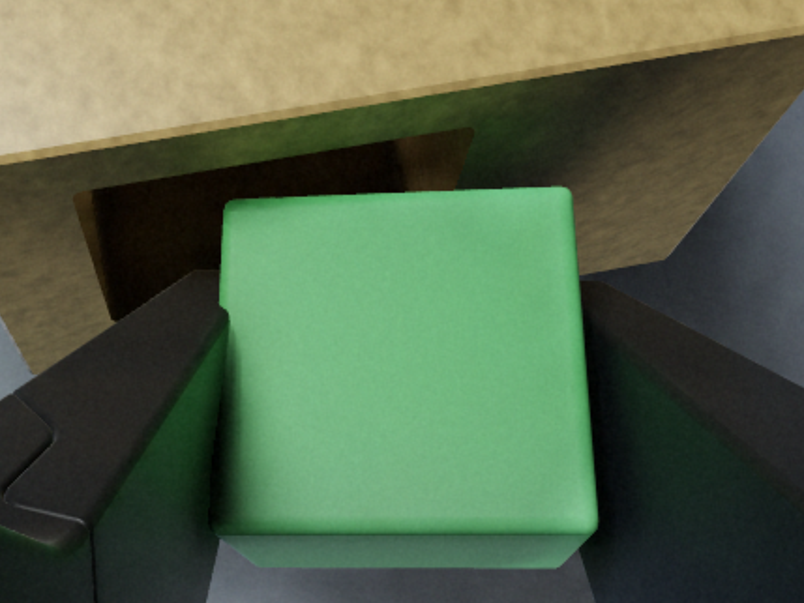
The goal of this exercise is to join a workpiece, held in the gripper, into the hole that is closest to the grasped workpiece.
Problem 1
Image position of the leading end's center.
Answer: (400, 233)
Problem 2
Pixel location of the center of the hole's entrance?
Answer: (274, 235)
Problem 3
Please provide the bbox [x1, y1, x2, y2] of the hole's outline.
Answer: [70, 125, 477, 323]
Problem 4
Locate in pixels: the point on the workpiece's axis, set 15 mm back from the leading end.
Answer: (403, 389)
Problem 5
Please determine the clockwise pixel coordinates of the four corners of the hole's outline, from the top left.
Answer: (70, 193), (477, 125), (428, 266), (112, 323)
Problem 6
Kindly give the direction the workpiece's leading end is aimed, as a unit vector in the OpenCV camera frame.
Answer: [0.01, -0.94, 0.34]
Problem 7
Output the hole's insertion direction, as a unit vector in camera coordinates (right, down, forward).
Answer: [-0.20, -0.91, 0.37]
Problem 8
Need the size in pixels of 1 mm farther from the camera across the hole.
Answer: 4.2
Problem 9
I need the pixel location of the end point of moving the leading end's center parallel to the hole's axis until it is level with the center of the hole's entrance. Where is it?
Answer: (393, 204)
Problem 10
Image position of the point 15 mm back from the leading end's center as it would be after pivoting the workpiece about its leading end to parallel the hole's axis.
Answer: (440, 384)
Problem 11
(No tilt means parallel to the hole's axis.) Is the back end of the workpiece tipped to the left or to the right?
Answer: left
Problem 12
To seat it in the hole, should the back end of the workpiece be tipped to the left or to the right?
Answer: right
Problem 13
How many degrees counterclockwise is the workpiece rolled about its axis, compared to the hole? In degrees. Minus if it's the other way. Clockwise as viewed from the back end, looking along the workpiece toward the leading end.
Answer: 8
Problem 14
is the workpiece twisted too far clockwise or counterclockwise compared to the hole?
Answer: counterclockwise
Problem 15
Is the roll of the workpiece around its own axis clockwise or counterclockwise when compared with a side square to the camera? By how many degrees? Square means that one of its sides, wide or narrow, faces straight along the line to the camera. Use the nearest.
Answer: 1° counterclockwise
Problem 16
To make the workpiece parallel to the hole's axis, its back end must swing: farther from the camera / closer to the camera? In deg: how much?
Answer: 1° closer
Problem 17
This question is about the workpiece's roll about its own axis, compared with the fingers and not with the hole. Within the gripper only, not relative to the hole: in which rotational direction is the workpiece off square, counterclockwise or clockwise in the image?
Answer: Counterclockwise
